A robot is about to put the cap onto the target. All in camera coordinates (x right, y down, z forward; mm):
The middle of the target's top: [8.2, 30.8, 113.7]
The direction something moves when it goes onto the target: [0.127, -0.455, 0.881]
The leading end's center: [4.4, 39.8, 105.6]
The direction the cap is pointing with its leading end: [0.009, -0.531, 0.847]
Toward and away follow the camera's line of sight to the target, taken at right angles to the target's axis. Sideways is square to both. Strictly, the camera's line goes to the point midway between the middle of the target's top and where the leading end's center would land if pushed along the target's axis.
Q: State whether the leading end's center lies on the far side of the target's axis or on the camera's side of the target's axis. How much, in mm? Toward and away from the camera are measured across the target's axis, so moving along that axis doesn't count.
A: far side, 4.5 mm
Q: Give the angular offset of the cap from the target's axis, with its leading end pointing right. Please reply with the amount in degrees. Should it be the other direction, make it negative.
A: -7
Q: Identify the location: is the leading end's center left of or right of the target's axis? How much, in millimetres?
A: left, 2.1 mm
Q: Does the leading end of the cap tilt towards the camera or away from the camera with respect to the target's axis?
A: towards
